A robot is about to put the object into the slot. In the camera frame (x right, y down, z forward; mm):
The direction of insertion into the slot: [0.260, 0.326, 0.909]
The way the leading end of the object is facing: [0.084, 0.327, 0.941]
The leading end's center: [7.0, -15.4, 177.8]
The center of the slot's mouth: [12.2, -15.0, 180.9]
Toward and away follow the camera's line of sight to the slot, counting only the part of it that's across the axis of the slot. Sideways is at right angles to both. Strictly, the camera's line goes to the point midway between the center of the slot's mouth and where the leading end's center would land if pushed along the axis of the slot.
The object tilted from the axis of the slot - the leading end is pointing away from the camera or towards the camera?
Away
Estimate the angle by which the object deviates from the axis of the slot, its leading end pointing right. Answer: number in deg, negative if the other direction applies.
-9
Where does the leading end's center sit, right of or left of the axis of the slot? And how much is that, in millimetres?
4 mm left
